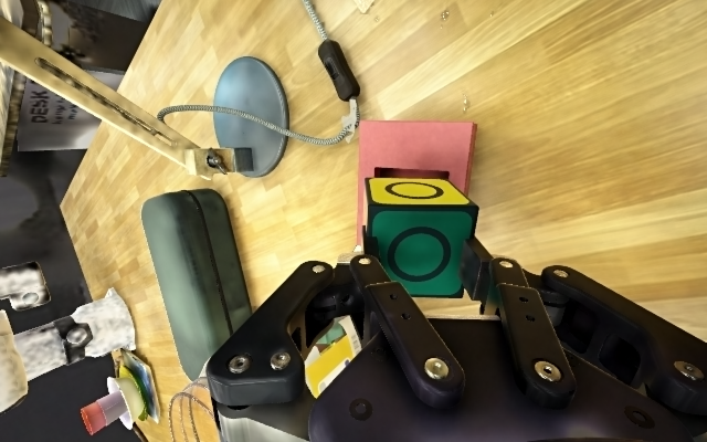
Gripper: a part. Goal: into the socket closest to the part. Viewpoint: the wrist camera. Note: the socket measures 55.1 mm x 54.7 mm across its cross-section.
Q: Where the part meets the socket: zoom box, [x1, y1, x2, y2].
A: [350, 160, 500, 310]
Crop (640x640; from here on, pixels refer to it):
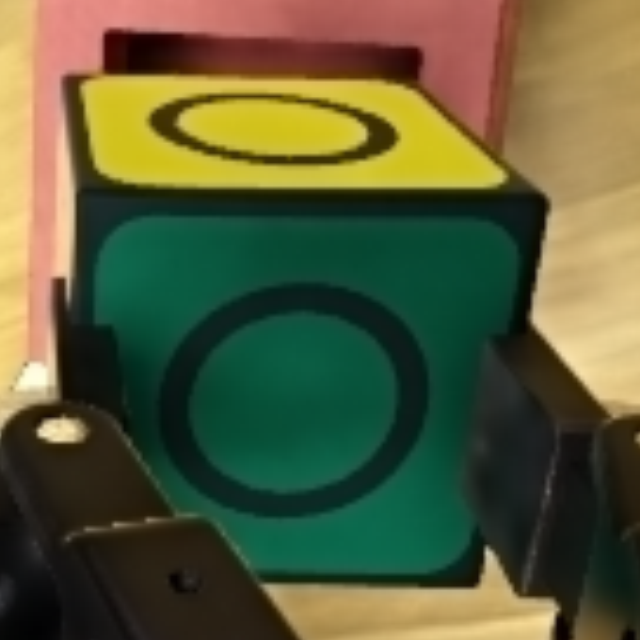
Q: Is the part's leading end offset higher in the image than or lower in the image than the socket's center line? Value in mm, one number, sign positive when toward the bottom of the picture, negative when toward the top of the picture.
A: 1.1
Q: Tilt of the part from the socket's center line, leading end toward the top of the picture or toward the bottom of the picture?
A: up
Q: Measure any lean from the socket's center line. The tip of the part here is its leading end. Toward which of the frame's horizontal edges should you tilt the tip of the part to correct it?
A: Toward the bottom edge
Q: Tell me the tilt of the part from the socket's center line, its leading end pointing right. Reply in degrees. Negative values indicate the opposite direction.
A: -17
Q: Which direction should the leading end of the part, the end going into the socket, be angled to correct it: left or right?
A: right
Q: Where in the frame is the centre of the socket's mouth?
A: (246, 192)
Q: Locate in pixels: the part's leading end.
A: (225, 239)
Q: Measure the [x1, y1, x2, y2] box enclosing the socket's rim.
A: [91, 29, 424, 355]
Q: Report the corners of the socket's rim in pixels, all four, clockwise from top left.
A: (102, 29), (424, 46), (390, 355), (91, 319)
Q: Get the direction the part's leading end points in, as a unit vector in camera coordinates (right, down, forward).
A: [0.01, -0.37, 0.93]
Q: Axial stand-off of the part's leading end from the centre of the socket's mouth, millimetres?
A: Hard to tell from nearly end-on: about 10 to 34 mm. A look from the side would help.
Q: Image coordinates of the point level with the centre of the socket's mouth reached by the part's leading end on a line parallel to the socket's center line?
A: (250, 198)
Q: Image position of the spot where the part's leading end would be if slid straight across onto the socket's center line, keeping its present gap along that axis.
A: (220, 231)
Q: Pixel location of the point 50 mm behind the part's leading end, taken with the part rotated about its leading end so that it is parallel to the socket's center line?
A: (162, 340)
